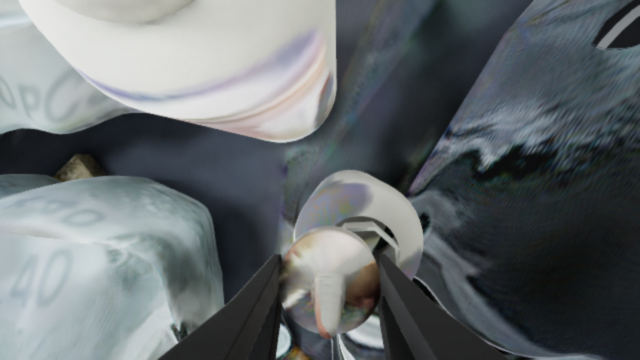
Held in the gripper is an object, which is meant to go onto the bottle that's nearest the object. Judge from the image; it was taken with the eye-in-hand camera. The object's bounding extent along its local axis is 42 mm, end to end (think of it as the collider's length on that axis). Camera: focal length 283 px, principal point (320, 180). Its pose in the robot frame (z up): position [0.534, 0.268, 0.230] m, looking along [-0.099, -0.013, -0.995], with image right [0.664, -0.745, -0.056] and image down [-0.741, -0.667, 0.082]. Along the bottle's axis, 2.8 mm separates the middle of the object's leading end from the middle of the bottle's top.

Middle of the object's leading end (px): (329, 271)
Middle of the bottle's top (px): (362, 263)
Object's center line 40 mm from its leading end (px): (327, 328)
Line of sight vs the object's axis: 21°
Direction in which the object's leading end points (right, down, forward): [0.04, -0.05, 1.00]
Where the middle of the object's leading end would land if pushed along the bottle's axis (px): (329, 268)
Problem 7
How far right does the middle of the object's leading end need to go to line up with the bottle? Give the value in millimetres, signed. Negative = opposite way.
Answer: +13.8
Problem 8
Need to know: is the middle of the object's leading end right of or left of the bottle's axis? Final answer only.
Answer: Left
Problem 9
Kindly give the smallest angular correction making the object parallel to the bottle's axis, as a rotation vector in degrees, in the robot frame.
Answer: [1, -2, 0]
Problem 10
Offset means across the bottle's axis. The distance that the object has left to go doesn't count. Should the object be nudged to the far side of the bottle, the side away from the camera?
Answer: No
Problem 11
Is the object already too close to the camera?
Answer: No
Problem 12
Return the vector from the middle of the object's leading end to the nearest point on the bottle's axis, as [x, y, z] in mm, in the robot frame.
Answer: [10.8, -8.6, 0.0]
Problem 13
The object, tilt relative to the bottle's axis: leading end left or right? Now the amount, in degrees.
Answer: Left, 1°
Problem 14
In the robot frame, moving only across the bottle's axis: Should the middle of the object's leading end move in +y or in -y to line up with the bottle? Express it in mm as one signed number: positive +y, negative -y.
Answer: -8.6
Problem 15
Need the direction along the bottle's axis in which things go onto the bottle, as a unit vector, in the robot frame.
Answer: [0.00, 0.00, -1.00]
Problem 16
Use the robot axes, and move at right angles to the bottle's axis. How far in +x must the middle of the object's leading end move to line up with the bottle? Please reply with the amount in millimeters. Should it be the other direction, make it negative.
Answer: +10.8
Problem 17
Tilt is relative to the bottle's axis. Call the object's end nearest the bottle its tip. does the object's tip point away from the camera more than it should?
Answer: yes
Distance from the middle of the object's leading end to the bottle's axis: 13.8 mm
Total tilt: 2°
